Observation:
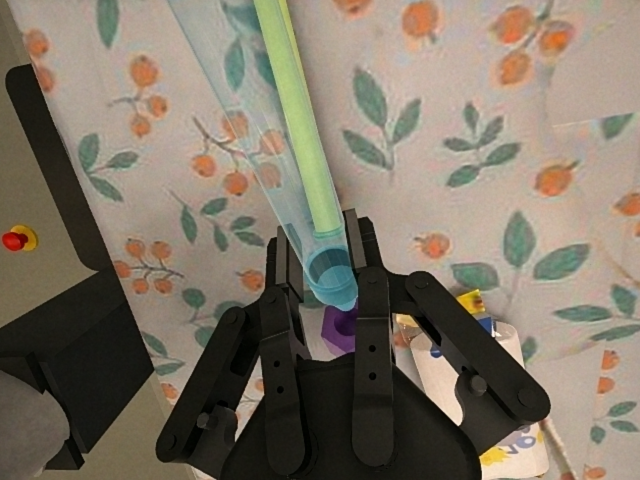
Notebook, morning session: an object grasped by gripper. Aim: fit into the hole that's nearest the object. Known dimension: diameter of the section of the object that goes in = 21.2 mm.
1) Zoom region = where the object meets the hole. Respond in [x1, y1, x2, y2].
[280, 200, 430, 350]
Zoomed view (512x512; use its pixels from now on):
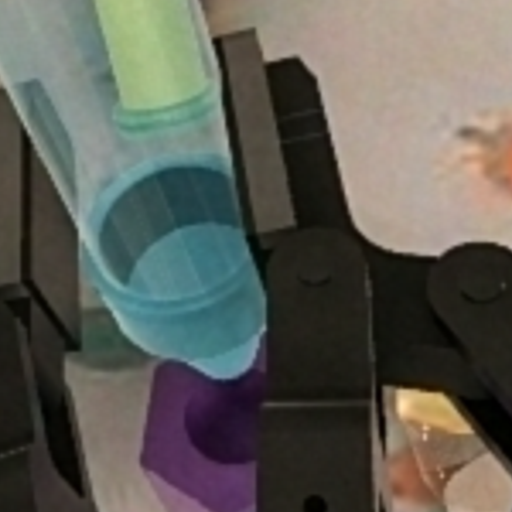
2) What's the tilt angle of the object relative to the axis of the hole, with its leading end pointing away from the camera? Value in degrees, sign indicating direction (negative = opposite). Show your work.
Leading end at (227, 354)
50 mm back along its center line: (164, 198)
If it were straight, that would be at (167, 195)
The difference has a component of 1.4 px toward the camera
At about 4.68 px/mm, that's 1.4 / 4.68 = 0.3 mm
Its tail end leans asin(0.3 / 50) = 0° that way
Answer: 0
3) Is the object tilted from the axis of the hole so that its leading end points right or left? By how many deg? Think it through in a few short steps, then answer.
Leading end at (227, 354)
50 mm back along its center line: (164, 198)
If it were straight, that would be at (167, 195)
The difference has a component of 4.5 px left
At about 6.21 px/mm, that's 4.5 / 6.21 = 0.7 mm
Its tail end leans asin(0.7 / 50) = 1° that way, so its leading end points right
Answer: 1° right
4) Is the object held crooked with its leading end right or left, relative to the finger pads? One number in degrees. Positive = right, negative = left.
0
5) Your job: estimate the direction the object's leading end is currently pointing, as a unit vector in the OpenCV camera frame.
[0.26, 0.65, 0.71]
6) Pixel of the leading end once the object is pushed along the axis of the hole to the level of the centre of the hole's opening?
(247, 410)
